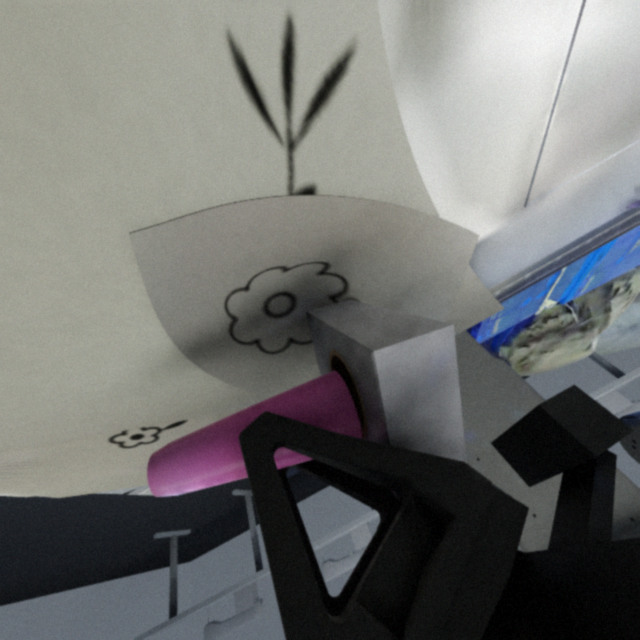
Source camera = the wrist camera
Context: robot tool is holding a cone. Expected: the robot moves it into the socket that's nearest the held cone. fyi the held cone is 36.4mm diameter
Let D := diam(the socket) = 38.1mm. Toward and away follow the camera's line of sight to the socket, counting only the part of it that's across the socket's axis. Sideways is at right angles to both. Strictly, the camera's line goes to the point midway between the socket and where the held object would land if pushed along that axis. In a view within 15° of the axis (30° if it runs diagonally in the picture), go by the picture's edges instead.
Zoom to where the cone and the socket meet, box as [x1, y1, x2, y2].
[100, 200, 440, 540]
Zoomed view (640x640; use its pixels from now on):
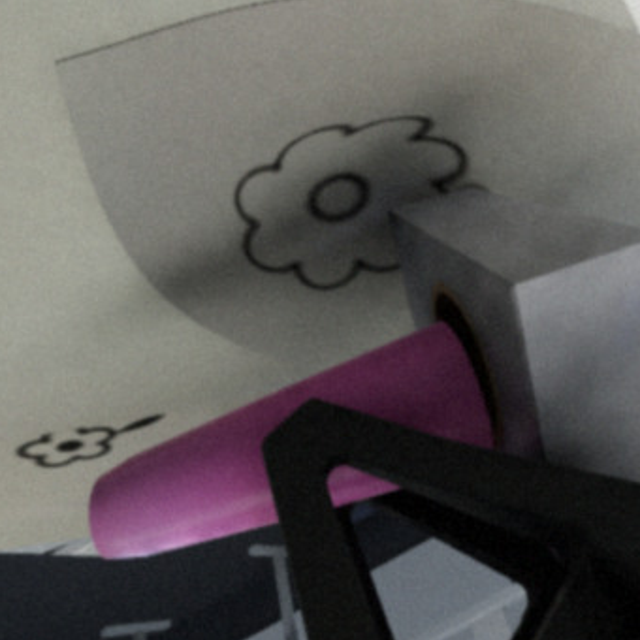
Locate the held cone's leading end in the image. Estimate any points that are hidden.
[461, 389]
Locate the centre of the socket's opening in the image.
[462, 361]
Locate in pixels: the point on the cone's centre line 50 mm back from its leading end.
[267, 458]
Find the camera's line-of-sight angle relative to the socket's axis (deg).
75.9 degrees
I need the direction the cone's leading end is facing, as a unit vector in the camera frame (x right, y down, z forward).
[0.94, -0.25, 0.23]
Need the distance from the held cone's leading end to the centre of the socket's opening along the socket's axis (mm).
3 mm
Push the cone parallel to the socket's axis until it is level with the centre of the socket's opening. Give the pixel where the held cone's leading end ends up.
[471, 385]
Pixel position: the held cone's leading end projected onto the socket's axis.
[452, 365]
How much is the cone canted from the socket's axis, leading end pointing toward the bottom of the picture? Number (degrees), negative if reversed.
1.3
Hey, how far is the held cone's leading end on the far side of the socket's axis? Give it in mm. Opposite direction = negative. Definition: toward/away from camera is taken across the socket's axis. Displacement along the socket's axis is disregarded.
0
